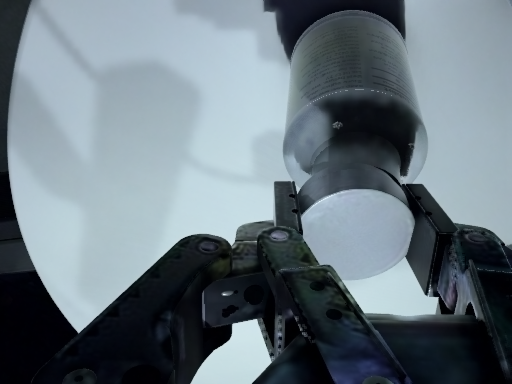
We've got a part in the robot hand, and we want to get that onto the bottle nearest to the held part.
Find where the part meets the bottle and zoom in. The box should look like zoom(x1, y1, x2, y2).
zoom(250, 100, 460, 310)
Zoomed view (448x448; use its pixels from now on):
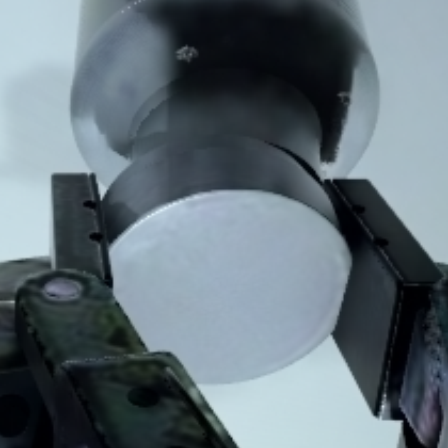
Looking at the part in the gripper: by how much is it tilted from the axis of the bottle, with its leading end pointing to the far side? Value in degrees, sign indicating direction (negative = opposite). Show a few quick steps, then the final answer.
If it were straight, the part would be seen about 47° from end-on
It's seen about 39° from end-on
Its back end leans 47 - 39 = 8° to the near side, so its leading end points to the far side
=> 8
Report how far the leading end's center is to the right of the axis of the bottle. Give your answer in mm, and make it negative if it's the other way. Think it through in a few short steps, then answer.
Leading end at (206, 228), bottle at (227, 208)
Gap along the axis ≈ 6.0 mm
Pushed straight on, it lands at (205, 201)
Its miss has a component of 21.6 px left
Scale that way ≈ 6.06 px/mm
Offset = 21.6 / 6.06 = 3.6 mm
=> -3.6
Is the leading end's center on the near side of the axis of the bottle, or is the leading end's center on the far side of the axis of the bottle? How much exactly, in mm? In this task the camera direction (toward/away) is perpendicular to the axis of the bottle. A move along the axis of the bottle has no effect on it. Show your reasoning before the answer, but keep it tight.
Leading end at (206, 228), bottle at (227, 208)
Gap along the axis ≈ 6.0 mm
Pushed straight on, it lands at (205, 201)
Its miss has a component of 8.0 px to the near side
Scale that way ≈ 4.15 px/mm
Offset = 8.0 / 4.15 = 1.9 mm
=> 1.9 mm to the near side
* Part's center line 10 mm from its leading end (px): (215, 267)
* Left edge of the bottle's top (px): (130, 213)
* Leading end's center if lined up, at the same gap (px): (228, 234)
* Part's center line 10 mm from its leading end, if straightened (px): (208, 274)
